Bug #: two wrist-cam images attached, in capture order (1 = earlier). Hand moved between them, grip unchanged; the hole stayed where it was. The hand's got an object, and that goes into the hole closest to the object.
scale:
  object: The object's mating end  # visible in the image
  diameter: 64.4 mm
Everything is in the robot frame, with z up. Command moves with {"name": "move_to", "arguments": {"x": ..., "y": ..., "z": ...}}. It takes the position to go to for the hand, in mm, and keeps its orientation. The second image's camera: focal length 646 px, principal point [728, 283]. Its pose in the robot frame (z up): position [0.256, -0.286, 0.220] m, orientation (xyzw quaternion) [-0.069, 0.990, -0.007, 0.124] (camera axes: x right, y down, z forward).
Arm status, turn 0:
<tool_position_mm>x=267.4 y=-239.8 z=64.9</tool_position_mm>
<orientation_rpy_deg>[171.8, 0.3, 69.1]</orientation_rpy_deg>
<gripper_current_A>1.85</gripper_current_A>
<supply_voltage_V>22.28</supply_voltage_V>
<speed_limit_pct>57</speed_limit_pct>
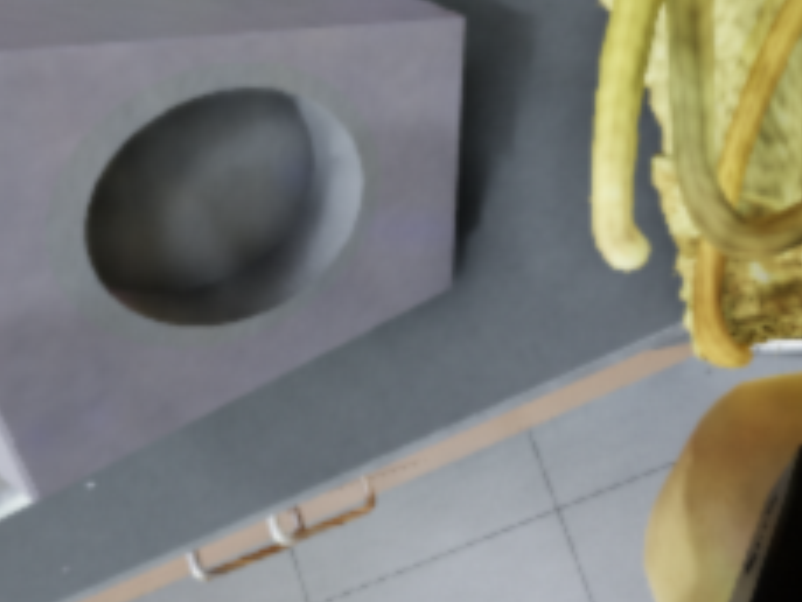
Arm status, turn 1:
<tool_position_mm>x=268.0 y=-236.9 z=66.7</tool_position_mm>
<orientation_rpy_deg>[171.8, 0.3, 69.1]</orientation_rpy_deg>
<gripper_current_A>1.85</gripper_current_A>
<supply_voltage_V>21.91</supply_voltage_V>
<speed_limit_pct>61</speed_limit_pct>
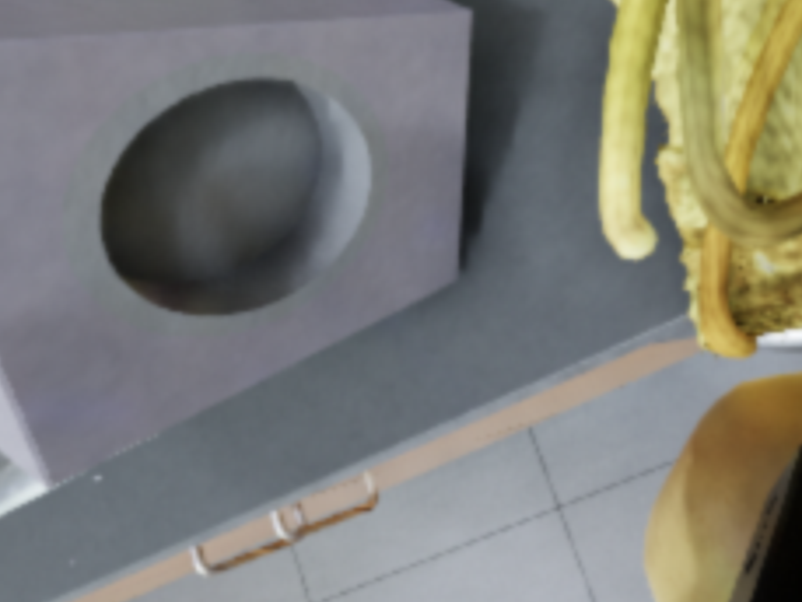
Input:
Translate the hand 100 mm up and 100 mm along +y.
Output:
{"name": "move_to", "arguments": {"x": 268.0, "y": -136.9, "z": 166.7}}
